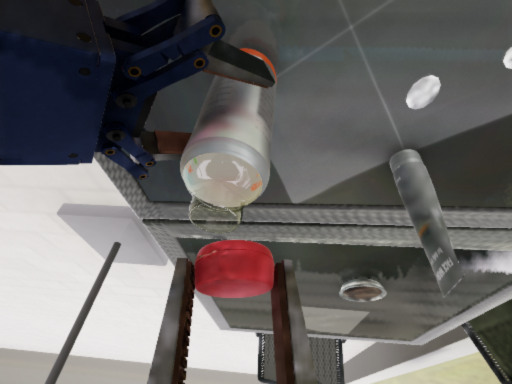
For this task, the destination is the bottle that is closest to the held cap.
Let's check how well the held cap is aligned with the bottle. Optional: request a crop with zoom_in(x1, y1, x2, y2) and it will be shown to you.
zoom_in(150, 150, 310, 310)
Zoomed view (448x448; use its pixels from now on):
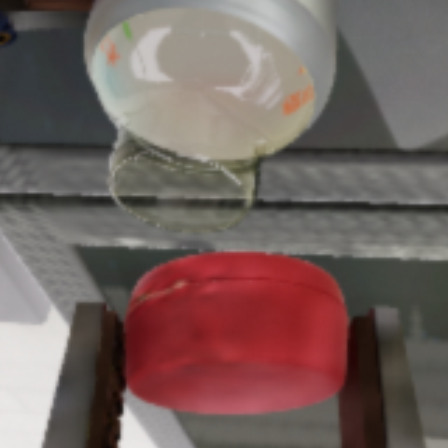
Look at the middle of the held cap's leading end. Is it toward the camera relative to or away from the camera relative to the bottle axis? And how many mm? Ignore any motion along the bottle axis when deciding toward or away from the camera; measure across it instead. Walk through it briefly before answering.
Leading end at [238, 290], bottle at [179, 195]
Gap along the axis ≈ 21.3 mm
Pushed straight on, it lands at [253, 194]
Its miss has a component of 14.4 px toward the camera
Scale that way ≈ 2.7 px/mm
Offset = 14.4 / 2.7 = 5.3 mm
So: toward, 5.3 mm
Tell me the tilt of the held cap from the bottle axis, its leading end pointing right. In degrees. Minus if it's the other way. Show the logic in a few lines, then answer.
Leading end at [238, 290]
10 mm back along its center line: [237, 344]
If it were straight, that would be at [230, 342]
The difference has a component of 7.7 px right
At about 5.71 px/mm, that's 7.7 / 5.71 = 1.3 mm
Its back end leans asin(1.3 / 10) = 7° that way, so its leading end points left
So: -7
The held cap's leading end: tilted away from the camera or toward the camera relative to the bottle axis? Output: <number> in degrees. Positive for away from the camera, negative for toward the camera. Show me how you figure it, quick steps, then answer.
If it were straight, the held cap would be seen about 64° from end-on
It's seen about 69° from end-on
Its back end leans 69 - 64 = 5° away from the camera, so its leading end points toward the camera
So: -5
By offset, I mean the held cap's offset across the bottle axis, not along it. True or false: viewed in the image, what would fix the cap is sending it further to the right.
False
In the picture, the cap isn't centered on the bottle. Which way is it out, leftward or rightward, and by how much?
Rightward, 14.5 mm
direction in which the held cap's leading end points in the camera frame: [-0.03, -0.82, 0.57]
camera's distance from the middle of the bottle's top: 15.3 cm
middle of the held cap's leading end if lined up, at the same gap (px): [158, 289]
